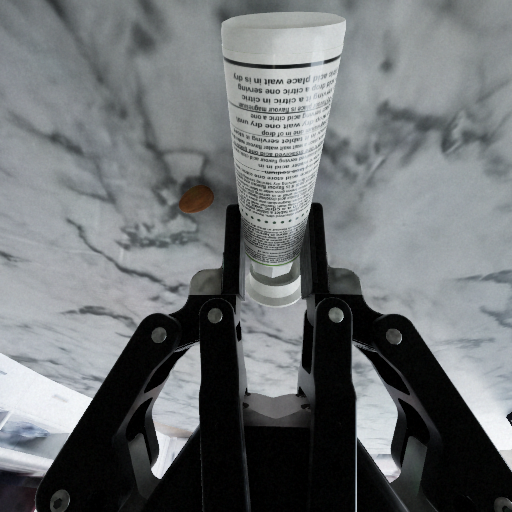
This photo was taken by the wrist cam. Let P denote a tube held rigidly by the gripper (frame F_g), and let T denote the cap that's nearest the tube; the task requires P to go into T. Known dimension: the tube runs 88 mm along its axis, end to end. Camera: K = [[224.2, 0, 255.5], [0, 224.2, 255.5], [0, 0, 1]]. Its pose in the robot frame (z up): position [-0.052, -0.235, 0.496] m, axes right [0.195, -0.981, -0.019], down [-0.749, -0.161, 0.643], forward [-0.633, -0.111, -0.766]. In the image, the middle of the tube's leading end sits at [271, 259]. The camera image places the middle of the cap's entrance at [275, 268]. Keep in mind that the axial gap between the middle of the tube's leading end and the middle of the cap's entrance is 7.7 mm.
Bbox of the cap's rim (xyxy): [252, 254, 297, 284]
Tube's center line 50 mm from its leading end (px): [275, 172]
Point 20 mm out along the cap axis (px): [276, 237]
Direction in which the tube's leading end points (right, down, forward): [0.03, 0.63, 0.78]
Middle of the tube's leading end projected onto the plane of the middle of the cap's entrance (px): [271, 270]

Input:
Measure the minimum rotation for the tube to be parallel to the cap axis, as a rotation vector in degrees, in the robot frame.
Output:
[-3, 13, 0]

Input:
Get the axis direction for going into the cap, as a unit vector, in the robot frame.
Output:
[-0.97, -0.22, 0.04]

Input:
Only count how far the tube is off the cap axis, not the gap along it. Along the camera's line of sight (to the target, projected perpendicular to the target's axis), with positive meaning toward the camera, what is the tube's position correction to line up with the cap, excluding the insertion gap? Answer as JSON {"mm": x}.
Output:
{"mm": -2.0}

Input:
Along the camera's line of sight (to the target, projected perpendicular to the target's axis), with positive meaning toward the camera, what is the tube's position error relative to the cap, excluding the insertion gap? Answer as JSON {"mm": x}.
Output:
{"mm": 2.0}

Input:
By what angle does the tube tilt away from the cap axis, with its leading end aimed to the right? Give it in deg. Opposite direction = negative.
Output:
-1

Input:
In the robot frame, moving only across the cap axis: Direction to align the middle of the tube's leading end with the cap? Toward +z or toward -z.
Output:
-z

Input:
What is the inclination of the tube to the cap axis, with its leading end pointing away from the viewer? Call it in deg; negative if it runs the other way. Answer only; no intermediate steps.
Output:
+13

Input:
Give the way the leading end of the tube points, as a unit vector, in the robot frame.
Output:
[-0.96, -0.21, -0.19]
